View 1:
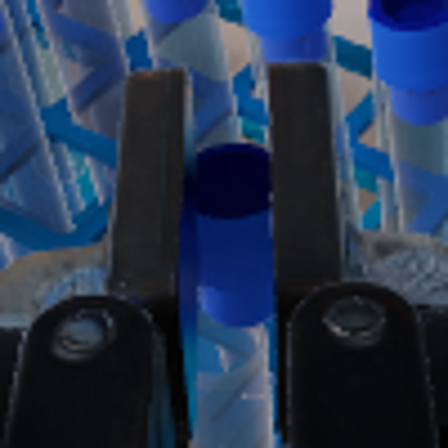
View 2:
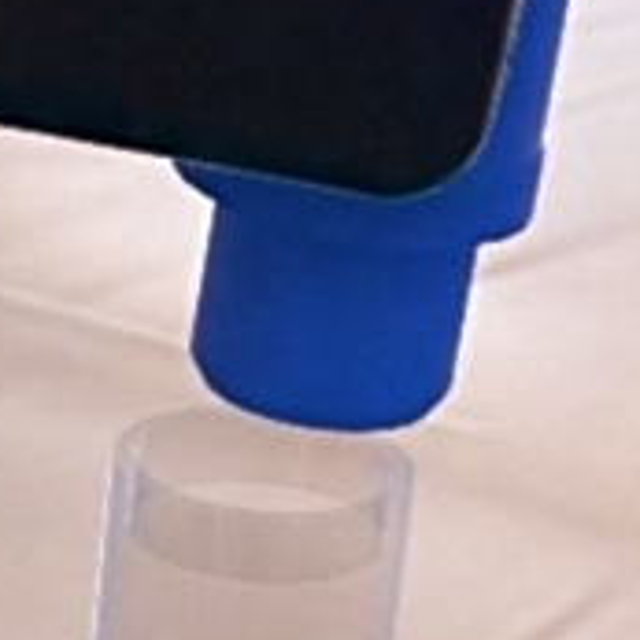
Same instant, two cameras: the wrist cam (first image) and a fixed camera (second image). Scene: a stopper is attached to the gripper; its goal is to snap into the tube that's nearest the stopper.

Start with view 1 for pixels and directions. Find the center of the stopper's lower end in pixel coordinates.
(242, 301)
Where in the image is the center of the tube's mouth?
(217, 341)
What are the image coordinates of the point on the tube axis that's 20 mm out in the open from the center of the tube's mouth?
(205, 221)
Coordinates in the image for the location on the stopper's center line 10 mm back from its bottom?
(237, 238)
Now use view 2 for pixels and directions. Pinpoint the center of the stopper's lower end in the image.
(317, 387)
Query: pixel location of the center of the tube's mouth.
(265, 462)
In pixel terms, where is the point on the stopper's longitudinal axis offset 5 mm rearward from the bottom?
(339, 265)
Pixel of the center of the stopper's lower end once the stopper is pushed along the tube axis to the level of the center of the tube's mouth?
(305, 499)
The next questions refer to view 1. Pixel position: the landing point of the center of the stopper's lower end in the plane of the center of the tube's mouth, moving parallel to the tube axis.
(244, 327)
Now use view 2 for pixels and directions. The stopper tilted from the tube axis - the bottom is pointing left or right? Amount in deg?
left, 4°
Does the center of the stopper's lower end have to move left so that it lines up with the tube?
yes
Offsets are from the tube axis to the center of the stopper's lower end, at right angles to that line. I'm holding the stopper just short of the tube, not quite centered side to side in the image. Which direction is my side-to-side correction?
Leftward.
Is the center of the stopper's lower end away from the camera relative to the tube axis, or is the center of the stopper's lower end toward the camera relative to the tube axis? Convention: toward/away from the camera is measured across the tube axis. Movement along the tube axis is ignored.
toward
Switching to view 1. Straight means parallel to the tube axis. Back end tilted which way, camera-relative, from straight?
Away from the camera.
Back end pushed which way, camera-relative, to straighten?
Toward the camera.
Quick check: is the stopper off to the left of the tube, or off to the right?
It's off to the right.
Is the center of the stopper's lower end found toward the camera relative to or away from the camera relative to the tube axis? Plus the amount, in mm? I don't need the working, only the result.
away, 2 mm
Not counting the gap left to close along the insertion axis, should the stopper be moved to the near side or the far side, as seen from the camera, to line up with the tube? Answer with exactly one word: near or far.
near
